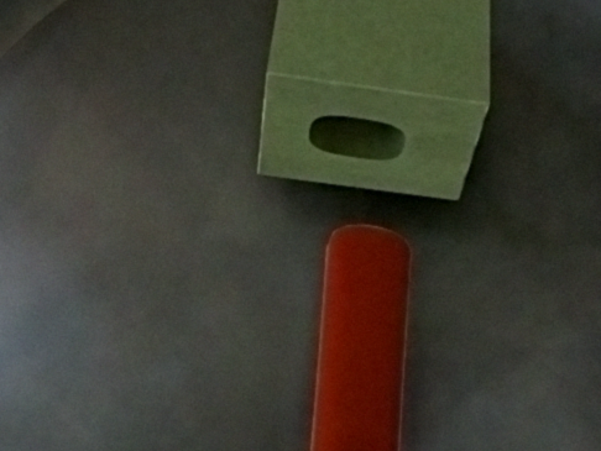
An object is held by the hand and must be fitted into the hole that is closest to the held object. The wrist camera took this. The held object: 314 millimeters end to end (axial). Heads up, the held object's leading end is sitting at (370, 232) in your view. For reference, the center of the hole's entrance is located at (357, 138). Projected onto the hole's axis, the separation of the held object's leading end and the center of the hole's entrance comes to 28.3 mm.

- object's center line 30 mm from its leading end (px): (361, 352)
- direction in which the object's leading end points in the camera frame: [0.01, -0.66, 0.76]
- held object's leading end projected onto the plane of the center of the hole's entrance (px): (379, 124)
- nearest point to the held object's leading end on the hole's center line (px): (346, 246)
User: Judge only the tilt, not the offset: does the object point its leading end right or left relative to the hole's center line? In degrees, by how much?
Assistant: left, 0.1°
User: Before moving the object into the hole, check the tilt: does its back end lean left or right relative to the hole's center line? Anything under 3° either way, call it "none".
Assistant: none
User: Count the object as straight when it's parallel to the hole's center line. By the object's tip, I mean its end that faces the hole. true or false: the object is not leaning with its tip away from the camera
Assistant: false
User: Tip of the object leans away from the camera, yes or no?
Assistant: Yes
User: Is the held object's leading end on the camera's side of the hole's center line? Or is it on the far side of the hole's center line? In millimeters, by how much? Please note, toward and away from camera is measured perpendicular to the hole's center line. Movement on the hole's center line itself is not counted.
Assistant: camera's side, 5.3 mm
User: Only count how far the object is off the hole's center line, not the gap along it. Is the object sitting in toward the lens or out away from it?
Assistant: in
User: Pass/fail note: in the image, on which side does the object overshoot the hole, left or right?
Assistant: Right
